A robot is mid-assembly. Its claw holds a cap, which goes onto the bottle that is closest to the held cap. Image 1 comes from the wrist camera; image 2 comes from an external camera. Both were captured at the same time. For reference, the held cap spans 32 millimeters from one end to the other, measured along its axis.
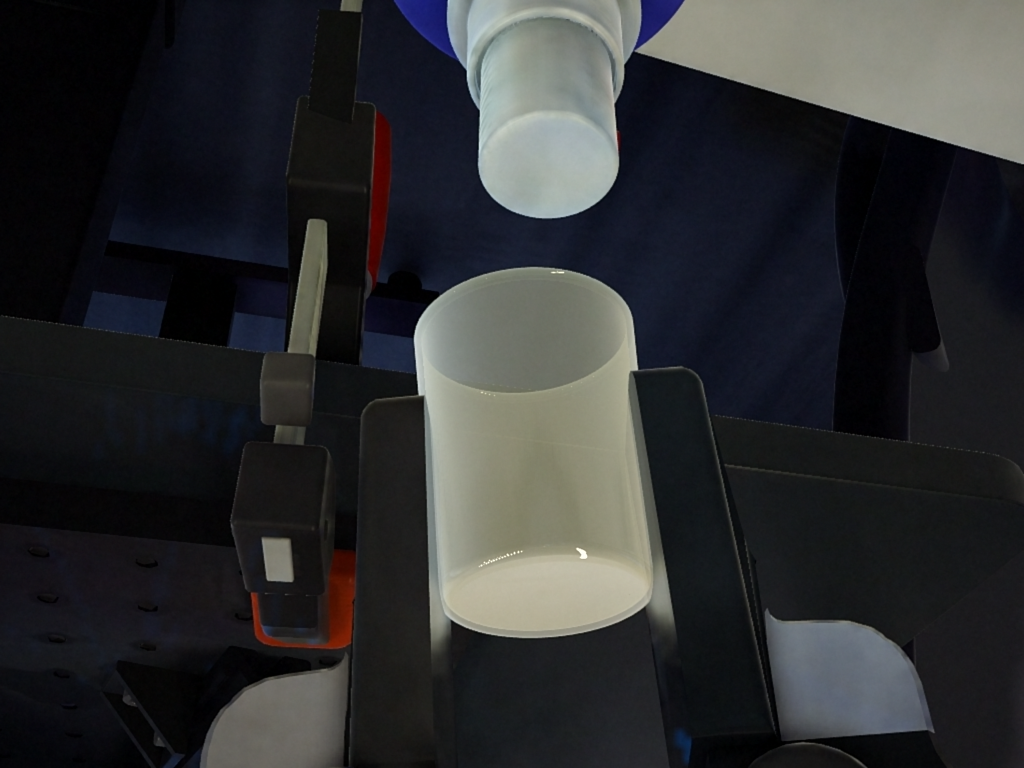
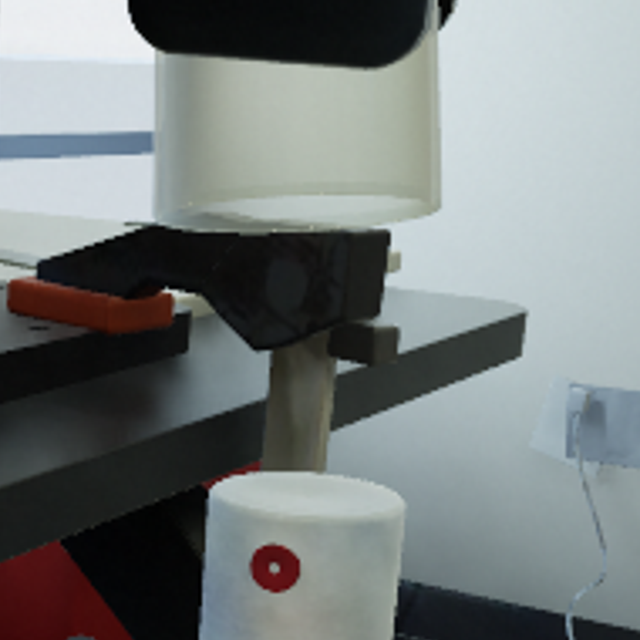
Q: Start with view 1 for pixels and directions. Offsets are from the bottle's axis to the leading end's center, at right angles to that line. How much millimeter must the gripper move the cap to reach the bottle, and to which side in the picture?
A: 3.5 mm to the right
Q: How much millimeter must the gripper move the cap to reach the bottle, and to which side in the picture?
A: 3.5 mm to the right
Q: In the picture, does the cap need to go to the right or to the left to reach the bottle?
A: It needs to go to the right.
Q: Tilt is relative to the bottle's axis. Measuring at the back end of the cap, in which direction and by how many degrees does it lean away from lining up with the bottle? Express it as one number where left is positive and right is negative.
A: -3.3°
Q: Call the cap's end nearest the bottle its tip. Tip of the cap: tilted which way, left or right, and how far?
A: 3.3° to the left
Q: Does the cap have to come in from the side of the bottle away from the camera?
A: Yes
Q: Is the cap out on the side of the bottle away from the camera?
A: Yes
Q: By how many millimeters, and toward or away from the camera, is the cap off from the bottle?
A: 3.7 mm away from the camera.
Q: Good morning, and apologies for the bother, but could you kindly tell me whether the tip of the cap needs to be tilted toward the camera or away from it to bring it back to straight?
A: Away
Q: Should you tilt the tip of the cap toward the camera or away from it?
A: away
